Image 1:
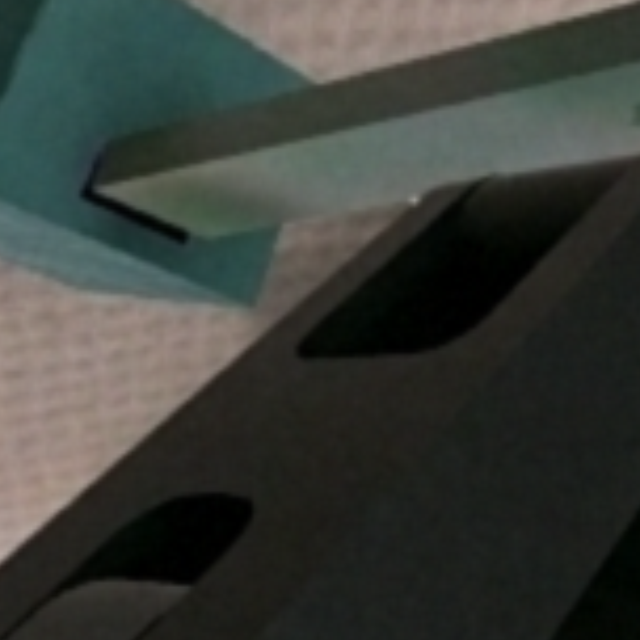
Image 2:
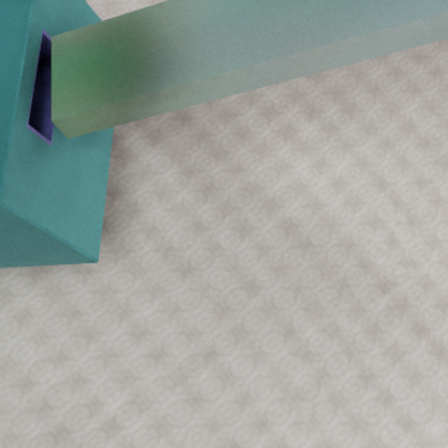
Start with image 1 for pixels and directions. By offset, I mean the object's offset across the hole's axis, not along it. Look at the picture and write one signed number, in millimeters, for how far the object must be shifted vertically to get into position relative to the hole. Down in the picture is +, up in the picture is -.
+1 mm
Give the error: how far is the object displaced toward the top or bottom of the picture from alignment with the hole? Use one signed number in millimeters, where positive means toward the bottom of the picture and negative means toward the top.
-1 mm
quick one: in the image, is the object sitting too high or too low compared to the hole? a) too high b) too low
a
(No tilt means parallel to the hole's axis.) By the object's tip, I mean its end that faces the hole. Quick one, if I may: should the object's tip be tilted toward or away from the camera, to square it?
Toward
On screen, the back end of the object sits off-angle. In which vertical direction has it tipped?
Up
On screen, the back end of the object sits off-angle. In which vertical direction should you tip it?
Down
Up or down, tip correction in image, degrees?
Up 9°
